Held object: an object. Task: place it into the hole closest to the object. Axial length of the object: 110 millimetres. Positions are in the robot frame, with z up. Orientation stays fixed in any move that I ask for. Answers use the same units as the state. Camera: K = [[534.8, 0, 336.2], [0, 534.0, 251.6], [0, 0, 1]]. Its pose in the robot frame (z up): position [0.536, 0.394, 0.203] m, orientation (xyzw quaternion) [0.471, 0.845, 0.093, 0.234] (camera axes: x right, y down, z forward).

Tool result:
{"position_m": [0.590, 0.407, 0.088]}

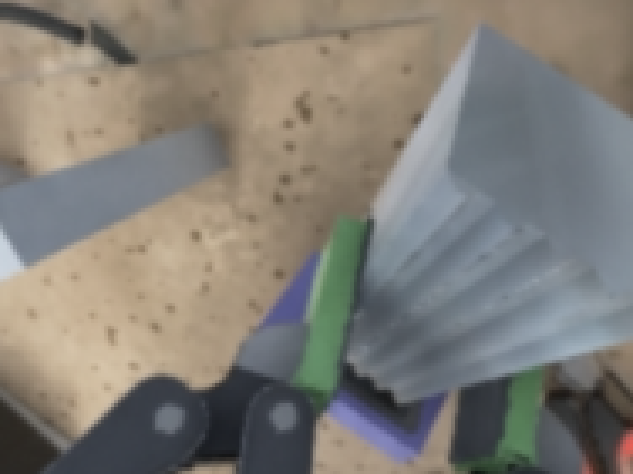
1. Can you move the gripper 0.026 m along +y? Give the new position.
[0.590, 0.433, 0.088]
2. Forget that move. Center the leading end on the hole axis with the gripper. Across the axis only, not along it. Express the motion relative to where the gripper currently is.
[-0.002, 0.006, -0.003]
